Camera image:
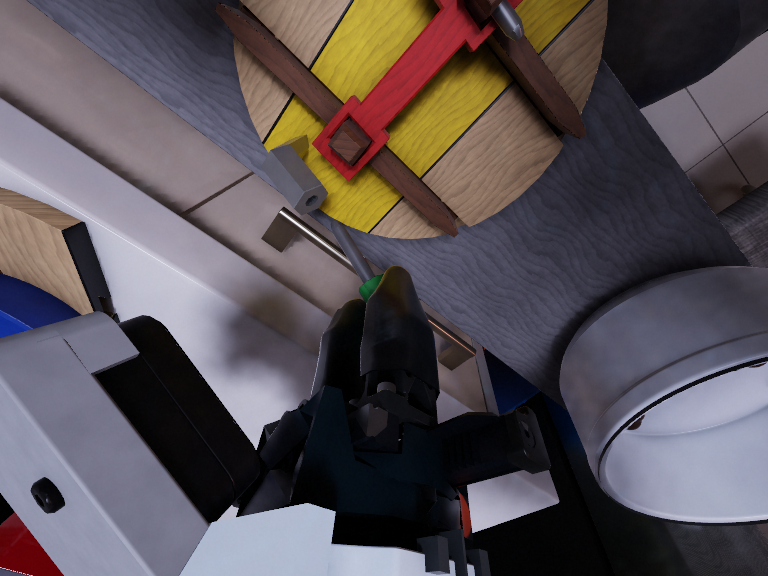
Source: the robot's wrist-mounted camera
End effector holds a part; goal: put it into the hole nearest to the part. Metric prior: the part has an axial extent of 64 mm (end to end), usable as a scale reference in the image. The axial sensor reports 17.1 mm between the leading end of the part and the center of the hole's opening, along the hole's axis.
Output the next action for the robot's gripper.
Tilt the part's back end 6° to the right, pivoting on its leading end. Shift the part 1.9 mm to the left. Then push it straight in.
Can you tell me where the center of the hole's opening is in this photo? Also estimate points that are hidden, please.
(311, 200)
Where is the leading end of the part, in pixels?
(333, 222)
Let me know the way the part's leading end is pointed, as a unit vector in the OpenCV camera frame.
[-0.53, -0.83, 0.18]
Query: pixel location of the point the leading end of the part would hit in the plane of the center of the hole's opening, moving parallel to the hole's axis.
(314, 198)
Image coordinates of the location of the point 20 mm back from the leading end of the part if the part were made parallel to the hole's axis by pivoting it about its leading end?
(356, 250)
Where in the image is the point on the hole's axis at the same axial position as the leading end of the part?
(330, 224)
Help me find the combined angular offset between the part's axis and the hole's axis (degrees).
7
